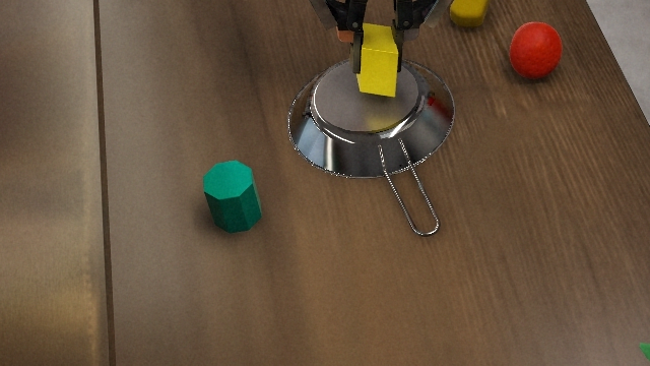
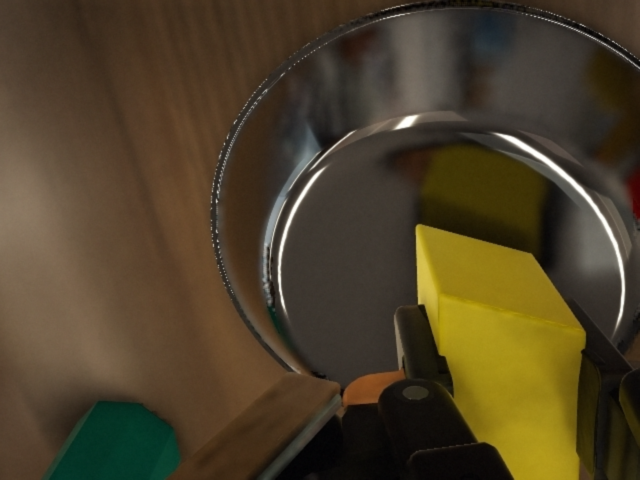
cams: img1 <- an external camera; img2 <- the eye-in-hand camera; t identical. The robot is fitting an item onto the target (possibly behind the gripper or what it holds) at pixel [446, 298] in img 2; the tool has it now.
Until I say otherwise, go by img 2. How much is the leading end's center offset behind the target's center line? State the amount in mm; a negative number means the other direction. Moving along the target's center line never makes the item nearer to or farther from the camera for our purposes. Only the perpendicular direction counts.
-2.5
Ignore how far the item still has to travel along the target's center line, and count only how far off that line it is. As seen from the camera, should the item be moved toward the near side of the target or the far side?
far
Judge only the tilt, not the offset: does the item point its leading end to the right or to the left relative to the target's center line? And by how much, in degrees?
left, 10°
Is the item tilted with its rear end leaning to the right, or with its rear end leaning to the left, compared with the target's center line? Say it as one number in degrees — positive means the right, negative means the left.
+10
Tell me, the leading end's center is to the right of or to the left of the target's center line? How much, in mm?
right, 7.0 mm
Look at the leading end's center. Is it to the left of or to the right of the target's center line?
right
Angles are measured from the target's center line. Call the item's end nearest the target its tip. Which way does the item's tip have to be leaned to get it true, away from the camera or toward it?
Toward
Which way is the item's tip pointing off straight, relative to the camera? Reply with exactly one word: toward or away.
away
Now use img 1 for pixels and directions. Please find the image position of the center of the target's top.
(367, 93)
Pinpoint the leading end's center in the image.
(374, 81)
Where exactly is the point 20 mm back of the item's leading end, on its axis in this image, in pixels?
(375, 59)
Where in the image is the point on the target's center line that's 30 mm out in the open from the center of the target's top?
(363, 66)
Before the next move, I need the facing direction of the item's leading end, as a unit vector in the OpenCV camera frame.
[-0.03, 0.79, 0.62]
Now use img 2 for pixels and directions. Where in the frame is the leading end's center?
(474, 315)
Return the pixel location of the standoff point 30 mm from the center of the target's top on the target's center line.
(440, 375)
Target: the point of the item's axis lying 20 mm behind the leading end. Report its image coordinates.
(490, 356)
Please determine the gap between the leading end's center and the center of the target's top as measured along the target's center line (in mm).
10.3 mm
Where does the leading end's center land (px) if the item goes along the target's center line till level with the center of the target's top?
(474, 291)
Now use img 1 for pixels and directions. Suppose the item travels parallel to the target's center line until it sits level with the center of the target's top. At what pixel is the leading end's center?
(375, 90)
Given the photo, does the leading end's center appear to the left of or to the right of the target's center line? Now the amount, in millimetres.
right, 7.0 mm
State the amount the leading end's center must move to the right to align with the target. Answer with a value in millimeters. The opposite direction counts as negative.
-7.0
